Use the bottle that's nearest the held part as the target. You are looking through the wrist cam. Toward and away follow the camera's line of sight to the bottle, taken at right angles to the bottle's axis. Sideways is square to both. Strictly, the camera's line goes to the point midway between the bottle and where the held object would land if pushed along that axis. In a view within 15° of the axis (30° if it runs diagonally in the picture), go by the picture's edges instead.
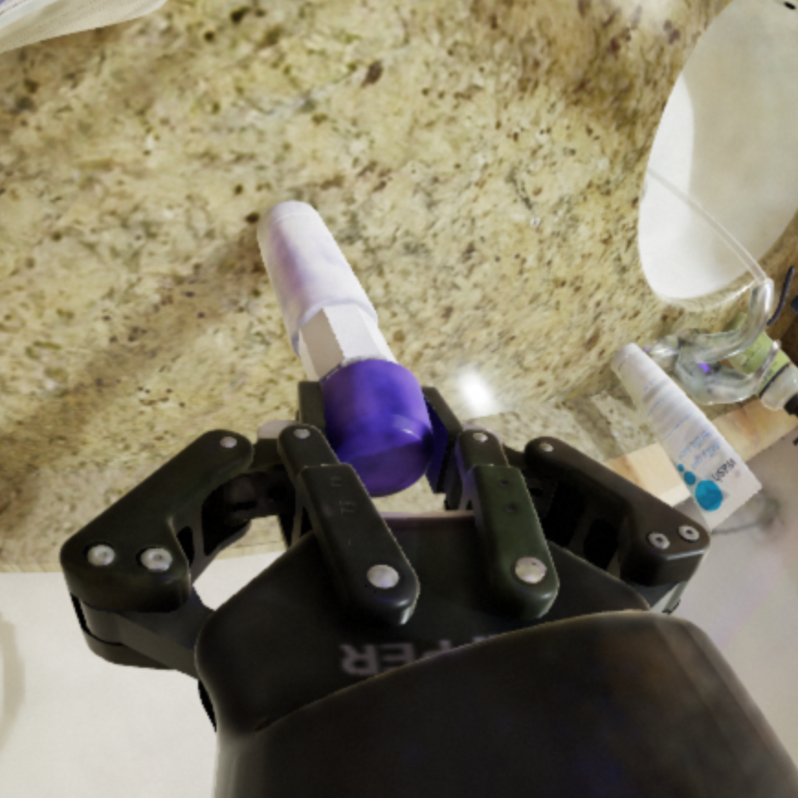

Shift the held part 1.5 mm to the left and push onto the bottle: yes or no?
No. Swing the held part's back end 9° to the right and 11° away from the viewer, pivoting on its leading end. Then make that move, and slide it straight on.
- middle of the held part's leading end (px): (368, 398)
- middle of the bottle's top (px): (358, 385)
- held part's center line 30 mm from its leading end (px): (380, 466)
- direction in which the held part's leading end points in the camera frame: [0.01, -0.58, 0.81]
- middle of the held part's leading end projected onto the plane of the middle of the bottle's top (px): (362, 385)
